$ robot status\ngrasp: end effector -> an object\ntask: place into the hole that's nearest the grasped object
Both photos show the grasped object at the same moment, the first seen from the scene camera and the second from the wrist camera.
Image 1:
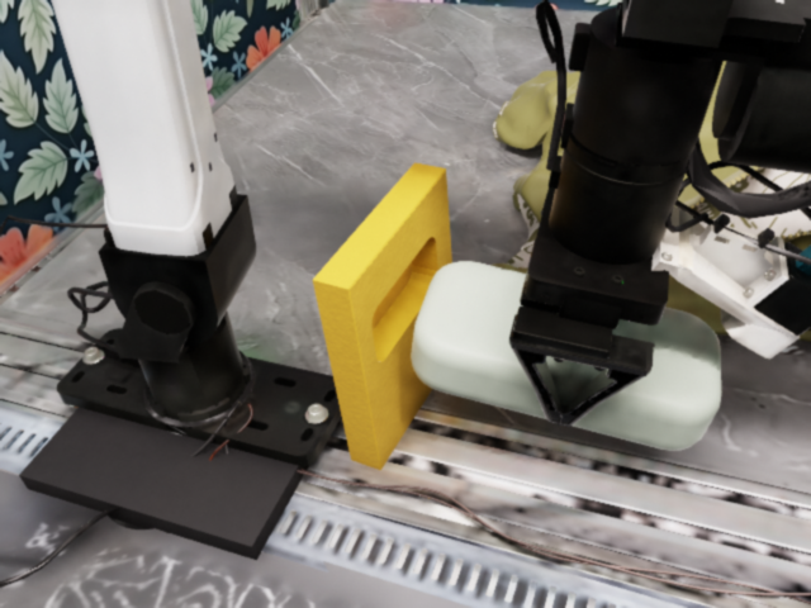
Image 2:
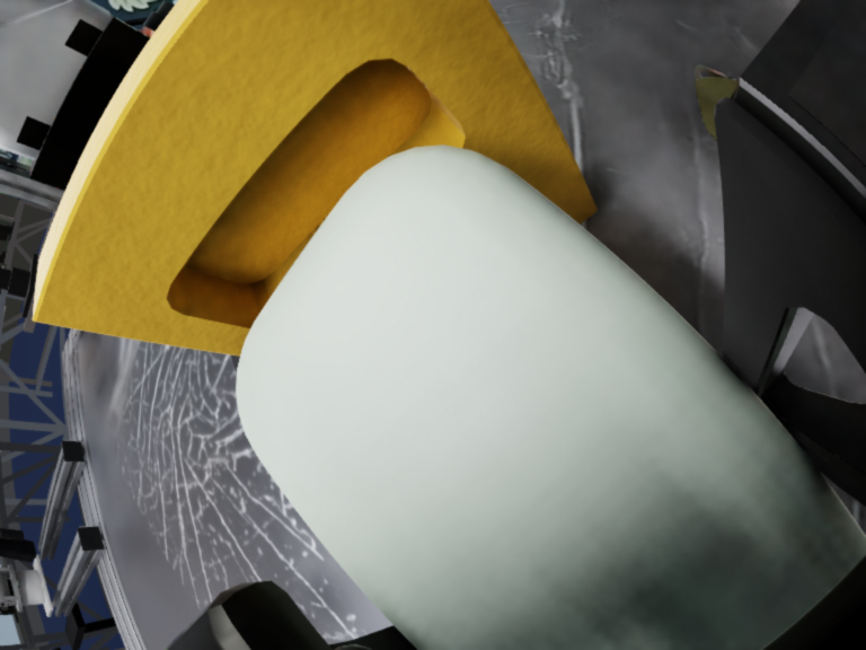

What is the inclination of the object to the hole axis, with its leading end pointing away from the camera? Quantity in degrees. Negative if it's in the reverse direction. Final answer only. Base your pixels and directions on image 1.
-15
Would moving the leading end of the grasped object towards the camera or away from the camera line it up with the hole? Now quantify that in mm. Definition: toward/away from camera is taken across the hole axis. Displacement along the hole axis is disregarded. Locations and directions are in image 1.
towards, 3.6 mm
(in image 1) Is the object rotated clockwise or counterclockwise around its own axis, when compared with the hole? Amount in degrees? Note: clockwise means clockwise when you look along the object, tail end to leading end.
clockwise, 1°
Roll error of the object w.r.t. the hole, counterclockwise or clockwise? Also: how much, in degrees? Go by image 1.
clockwise, 1°
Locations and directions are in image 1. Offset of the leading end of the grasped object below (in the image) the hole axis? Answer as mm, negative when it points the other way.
7.8
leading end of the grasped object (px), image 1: (421, 315)
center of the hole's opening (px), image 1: (407, 297)
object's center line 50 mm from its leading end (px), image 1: (502, 335)
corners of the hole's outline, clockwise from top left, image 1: (435, 230), (439, 282), (378, 369), (370, 316)
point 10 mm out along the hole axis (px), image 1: (422, 301)
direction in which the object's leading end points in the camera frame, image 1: [-0.96, -0.24, 0.13]
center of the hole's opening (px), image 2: (308, 220)
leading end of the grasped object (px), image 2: (334, 266)
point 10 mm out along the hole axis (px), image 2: (320, 248)
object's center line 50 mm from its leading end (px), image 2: (475, 419)
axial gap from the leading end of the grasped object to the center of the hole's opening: 10.0 mm
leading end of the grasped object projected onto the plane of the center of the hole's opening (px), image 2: (322, 238)
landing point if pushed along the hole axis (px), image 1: (406, 311)
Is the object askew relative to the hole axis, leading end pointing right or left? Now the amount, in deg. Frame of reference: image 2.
left, 15°
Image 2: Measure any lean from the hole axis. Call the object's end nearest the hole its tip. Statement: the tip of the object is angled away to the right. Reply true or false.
false
